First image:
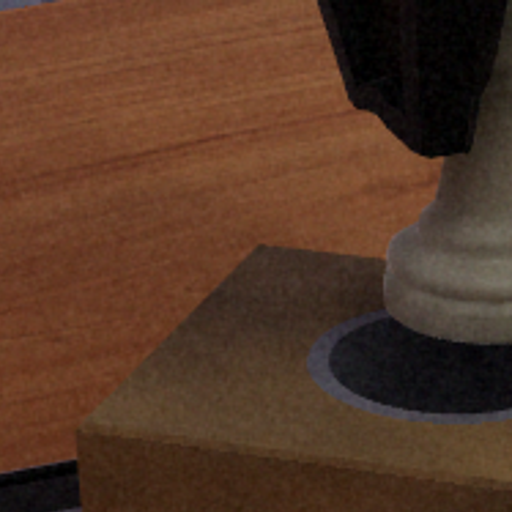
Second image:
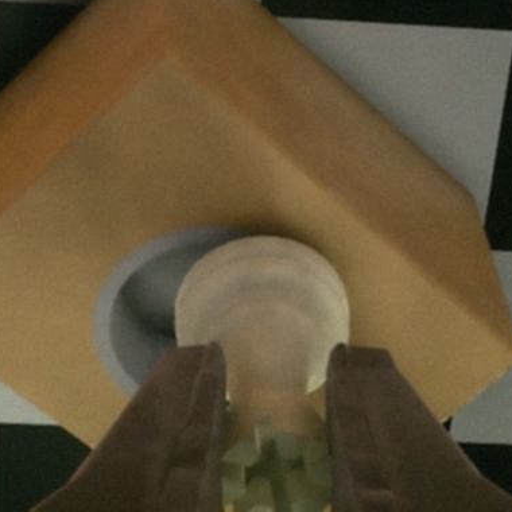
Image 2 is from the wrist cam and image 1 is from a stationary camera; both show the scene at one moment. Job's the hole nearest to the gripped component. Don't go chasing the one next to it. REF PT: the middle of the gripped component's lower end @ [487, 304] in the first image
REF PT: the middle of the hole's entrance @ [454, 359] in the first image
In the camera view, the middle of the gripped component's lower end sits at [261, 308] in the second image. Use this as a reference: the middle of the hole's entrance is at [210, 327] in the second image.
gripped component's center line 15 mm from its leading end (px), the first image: [490, 136]
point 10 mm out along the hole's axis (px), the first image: [455, 248]
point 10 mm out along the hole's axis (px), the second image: [211, 384]
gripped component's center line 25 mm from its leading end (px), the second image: [273, 464]
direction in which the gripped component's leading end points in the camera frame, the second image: [-0.05, -0.43, 0.90]
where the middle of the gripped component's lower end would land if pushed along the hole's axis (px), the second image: [260, 294]
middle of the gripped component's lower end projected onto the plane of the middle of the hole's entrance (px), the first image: [486, 331]
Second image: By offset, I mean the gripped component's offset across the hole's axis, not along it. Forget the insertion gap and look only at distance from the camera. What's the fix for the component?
Move it away from the camera.
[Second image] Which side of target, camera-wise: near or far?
Near.
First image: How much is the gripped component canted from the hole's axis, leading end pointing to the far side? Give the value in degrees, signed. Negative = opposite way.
0
